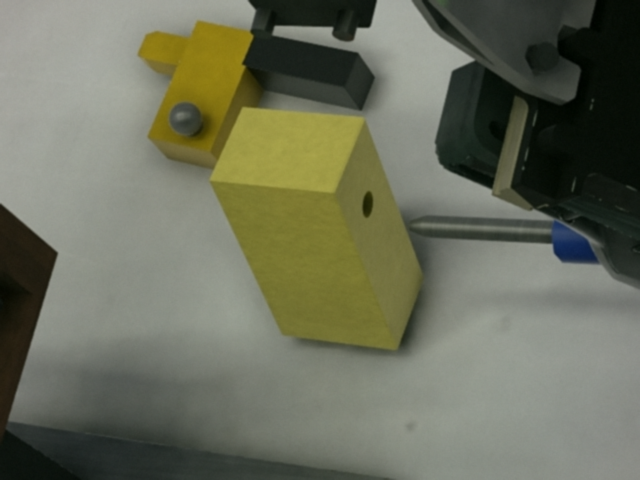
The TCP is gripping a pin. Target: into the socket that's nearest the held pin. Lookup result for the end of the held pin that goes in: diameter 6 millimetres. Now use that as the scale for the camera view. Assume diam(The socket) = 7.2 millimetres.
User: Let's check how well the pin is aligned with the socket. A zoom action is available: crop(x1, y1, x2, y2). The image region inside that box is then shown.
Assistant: crop(310, 70, 540, 300)
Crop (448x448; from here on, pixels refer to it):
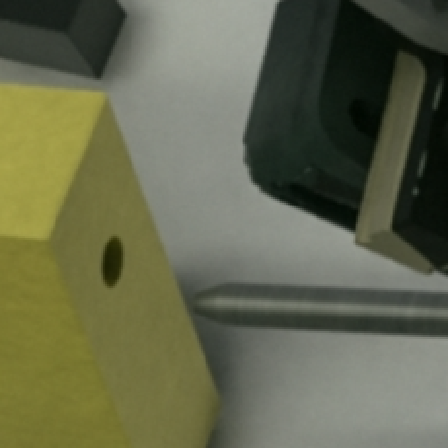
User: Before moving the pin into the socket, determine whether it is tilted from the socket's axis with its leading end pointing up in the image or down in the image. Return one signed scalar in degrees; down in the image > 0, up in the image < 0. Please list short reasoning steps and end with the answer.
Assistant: Leading end at [195, 303]
30 mm back along its center line: [398, 312]
If it were straight, that would be at [407, 325]
The difference has a component of 11.6 px up in the image
At about 7.63 px/mm, that's 11.6 / 7.63 = 1.5 mm
Its back end leans asin(1.5 / 30) = 3° that way, so its leading end points down in the image
Answer: 3
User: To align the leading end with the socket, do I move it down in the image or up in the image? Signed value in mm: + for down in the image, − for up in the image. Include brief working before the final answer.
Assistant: Leading end at [195, 303], socket at [112, 261]
Gap along the axis ≈ 13.6 mm
Pushed straight in, it lands at [102, 293]
Its miss has a component of 32.2 px down in the image
Scale that way ≈ 7.35 px/mm
Offset = 32.2 / 7.35 = 4.4 mm
Answer: -4.4
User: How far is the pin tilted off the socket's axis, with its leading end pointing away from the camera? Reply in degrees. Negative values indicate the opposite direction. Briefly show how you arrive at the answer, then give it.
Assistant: If it were straight, the pin would be seen about 69° from end-on
It's seen about 62° from end-on
Its back end leans 69 - 62 = 7° closer to the camera, so its leading end points farther from the camera
Answer: 7
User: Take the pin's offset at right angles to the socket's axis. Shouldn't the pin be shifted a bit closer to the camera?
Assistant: No
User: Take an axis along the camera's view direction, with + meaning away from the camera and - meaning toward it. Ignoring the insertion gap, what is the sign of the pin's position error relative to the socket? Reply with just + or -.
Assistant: -
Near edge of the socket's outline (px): [102, 260]
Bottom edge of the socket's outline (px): [109, 288]
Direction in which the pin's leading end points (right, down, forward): [-0.86, -0.05, 0.50]
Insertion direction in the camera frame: [-0.91, -0.10, 0.40]
